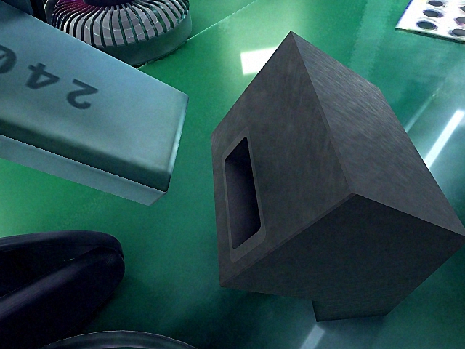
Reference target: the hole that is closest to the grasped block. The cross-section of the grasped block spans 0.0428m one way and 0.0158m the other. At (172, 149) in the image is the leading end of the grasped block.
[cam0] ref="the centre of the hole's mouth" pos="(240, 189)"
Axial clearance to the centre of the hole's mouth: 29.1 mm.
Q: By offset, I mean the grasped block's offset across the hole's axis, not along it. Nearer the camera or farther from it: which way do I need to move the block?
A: Nearer the camera.
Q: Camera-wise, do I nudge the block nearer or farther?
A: nearer
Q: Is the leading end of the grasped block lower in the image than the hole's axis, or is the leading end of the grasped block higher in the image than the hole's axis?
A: Higher
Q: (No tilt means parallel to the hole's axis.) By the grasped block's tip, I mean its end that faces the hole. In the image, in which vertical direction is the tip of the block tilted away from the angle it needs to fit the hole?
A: Down
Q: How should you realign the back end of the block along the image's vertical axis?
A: Tilt it down
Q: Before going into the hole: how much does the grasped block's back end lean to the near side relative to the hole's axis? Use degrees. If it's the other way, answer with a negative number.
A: -2
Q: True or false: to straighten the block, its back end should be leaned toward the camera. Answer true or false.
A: true
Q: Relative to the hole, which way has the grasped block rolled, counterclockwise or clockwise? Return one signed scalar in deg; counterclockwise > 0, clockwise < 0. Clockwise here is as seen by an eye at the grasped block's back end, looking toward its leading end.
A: -14
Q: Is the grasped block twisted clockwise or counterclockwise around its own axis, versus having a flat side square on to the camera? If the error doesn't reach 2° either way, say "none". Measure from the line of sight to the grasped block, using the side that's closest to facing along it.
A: Counterclockwise
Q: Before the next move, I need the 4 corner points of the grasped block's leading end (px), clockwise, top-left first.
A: (191, 94), (169, 194), (151, 208), (175, 115)
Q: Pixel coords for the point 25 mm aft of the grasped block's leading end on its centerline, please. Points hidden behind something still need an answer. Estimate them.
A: (104, 121)
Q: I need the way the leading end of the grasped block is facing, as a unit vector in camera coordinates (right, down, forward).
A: [0.83, 0.35, 0.43]
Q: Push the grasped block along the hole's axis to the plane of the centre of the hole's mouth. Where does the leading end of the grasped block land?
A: (237, 172)
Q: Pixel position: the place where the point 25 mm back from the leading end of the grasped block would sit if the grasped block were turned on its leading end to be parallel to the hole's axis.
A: (103, 125)
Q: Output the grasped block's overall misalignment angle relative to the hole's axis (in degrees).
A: 4
